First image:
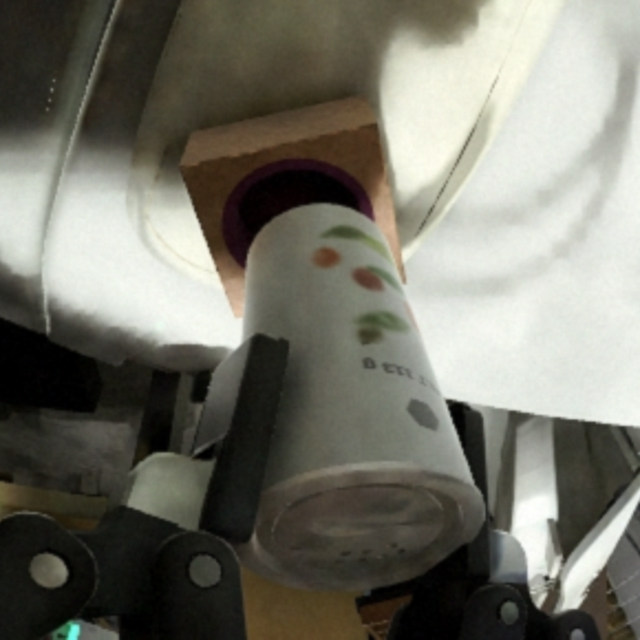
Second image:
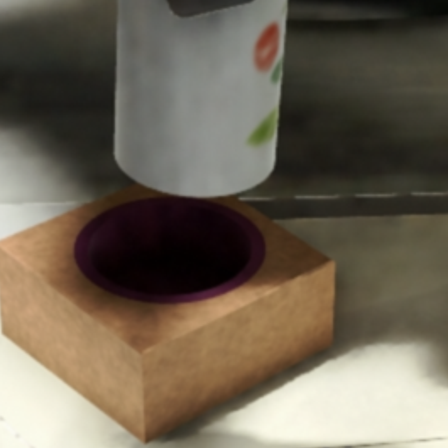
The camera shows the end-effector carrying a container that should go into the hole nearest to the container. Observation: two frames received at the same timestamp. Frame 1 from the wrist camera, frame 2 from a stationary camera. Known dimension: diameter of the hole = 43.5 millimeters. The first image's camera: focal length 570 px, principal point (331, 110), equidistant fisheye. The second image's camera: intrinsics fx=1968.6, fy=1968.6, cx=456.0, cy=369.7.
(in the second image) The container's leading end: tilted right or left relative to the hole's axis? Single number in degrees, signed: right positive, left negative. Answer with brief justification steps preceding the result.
Leading end at (194, 155)
30 mm back along its center line: (200, 52)
If it were straight, that would be at (193, 53)
The difference has a component of 7.0 px right
At about 4.03 px/mm, that's 7.0 / 4.03 = 1.7 mm
Its back end leans asin(1.7 / 30) = 3° that way, so its leading end points left
Answer: -3
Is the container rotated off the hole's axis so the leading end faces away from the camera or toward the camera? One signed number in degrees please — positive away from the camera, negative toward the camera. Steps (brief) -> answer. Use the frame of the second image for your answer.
If it were straight, the container would be seen about 58° from end-on
It's seen about 59° from end-on
Its back end leans 59 - 58 = 1° away from the camera, so its leading end points toward the camera
Answer: -1
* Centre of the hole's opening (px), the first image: (298, 227)
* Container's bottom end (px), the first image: (319, 267)
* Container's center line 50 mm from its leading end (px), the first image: (337, 392)
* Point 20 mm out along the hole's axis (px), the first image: (300, 262)
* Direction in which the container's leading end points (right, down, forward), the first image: [-0.09, -0.29, 0.95]
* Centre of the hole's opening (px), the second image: (170, 248)
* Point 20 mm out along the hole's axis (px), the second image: (168, 185)
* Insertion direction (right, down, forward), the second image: [-0.07, 0.79, 0.61]
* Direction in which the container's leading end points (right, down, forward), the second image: [-0.12, 0.80, 0.59]
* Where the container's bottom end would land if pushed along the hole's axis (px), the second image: (196, 252)
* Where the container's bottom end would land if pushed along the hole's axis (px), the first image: (313, 213)
